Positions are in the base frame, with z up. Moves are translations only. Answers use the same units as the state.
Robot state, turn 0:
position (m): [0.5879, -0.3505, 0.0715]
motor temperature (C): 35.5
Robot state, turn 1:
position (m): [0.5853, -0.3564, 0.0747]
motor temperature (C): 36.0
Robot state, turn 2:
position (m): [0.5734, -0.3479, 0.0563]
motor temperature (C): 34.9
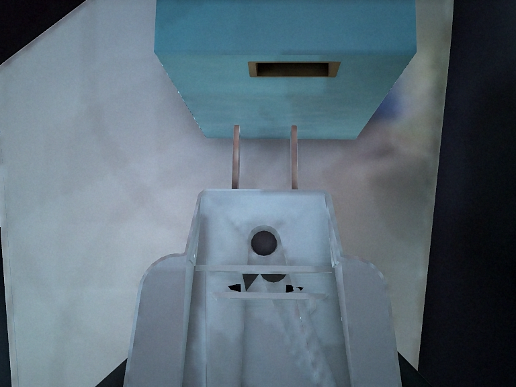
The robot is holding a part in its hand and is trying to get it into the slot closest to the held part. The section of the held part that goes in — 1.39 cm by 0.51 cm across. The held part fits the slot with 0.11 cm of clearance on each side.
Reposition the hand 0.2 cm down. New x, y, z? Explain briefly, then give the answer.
Now at [0.5734, -0.3479, 0.0563]
Move by [0.0000, 0.0000, -0.0020]
x: 0.5734 + 0.0000 = 0.5734
y: -0.3479 + 0.0000 = -0.3479
z: 0.0563 - 0.0020 = 0.0543
Answer: [0.5734, -0.3479, 0.0543]
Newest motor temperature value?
34.9 C
